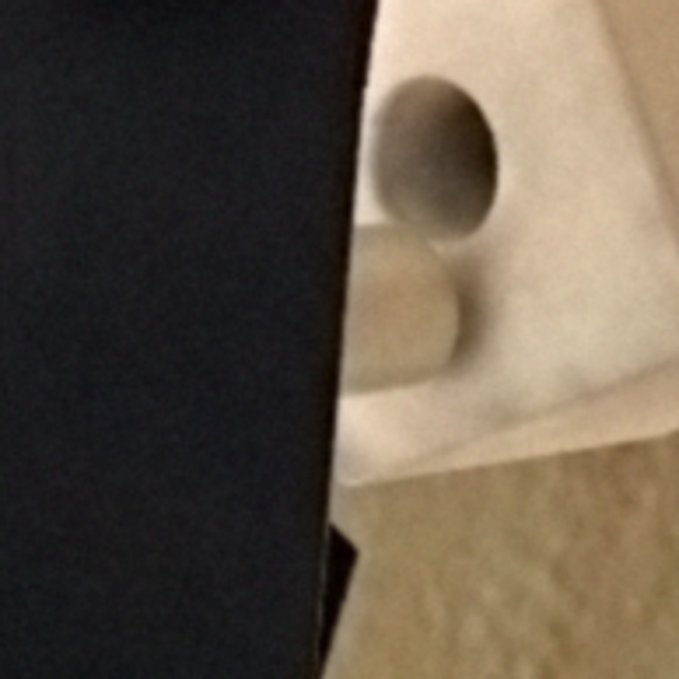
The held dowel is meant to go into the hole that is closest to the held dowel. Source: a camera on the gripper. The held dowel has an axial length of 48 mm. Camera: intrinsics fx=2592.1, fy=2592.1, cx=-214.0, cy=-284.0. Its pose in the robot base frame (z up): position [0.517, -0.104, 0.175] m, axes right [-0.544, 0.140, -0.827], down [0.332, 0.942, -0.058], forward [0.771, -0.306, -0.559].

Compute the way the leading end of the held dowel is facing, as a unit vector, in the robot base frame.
[-0.01, -0.02, -1.00]
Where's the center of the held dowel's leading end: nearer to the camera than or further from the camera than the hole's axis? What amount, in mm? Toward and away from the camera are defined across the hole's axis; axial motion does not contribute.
Further, 2 mm
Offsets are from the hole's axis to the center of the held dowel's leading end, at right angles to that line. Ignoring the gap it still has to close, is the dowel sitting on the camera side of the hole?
No
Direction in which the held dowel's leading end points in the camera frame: [0.83, 0.04, 0.56]
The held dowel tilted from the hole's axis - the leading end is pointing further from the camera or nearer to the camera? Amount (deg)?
0°
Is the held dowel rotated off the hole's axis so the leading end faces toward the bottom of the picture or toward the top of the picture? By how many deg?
Up, 1°
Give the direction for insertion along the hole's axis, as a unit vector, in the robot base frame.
[0.00, 0.00, -1.00]
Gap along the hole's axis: 2 mm
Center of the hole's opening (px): x=428, y=161
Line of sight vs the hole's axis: 42°
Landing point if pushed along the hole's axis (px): x=419, y=302
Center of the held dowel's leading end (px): x=399, y=303
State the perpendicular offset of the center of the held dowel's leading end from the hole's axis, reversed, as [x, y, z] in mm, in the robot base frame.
[-2.9, -7.5, 0.0]
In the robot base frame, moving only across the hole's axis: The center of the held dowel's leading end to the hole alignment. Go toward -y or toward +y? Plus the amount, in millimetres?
-y, 8 mm
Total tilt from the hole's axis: 1°
